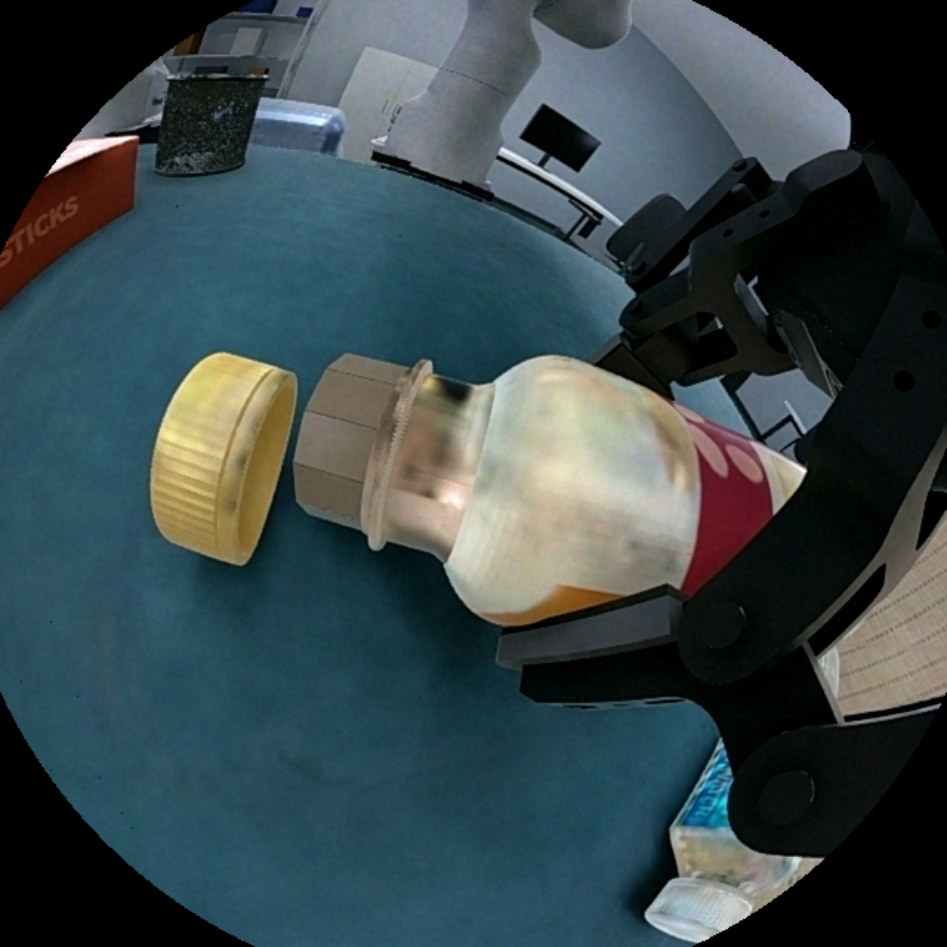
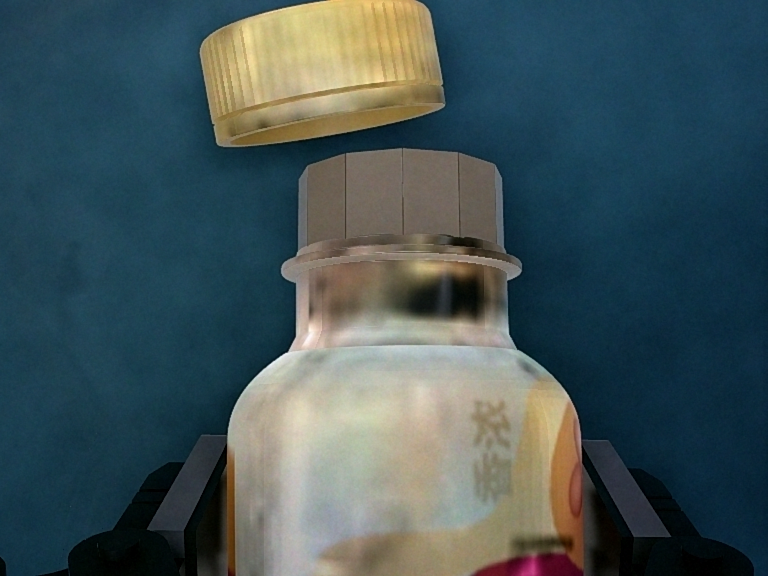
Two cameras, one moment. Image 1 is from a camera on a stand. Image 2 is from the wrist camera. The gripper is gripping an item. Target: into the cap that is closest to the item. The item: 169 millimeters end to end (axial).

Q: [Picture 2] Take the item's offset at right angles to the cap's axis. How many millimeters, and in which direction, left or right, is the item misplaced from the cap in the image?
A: 9.9 mm, right
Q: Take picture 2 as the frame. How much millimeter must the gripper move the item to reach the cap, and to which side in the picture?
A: 9.9 mm to the left
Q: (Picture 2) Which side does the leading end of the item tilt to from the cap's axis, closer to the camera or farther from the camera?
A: Farther
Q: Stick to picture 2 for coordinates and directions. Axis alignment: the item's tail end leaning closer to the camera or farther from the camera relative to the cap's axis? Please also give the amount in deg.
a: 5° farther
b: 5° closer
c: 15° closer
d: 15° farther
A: c
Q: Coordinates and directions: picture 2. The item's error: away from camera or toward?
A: Toward the camera.
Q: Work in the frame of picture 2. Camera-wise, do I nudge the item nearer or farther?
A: farther
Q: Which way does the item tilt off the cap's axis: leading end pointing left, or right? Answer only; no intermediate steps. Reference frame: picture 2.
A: Right
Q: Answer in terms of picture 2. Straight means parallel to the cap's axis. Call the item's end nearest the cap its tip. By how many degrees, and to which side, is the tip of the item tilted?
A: 9° to the right
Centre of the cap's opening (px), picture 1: (267, 469)
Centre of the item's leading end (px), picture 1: (331, 434)
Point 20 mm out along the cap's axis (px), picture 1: (358, 496)
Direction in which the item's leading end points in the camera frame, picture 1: [-0.96, -0.26, -0.08]
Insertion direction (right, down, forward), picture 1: [-0.89, -0.27, -0.37]
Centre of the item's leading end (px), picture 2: (400, 178)
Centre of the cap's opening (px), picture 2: (332, 126)
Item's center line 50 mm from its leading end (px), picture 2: (404, 481)
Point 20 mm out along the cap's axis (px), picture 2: (352, 240)
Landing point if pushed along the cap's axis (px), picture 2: (389, 114)
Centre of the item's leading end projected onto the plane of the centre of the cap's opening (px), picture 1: (283, 419)
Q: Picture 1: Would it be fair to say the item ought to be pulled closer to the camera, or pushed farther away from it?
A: pulled
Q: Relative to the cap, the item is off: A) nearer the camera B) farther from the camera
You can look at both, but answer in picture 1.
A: B
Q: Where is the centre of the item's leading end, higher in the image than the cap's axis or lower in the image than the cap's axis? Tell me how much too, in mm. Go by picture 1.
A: Higher, 10.7 mm
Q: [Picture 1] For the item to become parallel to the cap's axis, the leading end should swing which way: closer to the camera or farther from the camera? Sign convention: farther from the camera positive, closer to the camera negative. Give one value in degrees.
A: -17
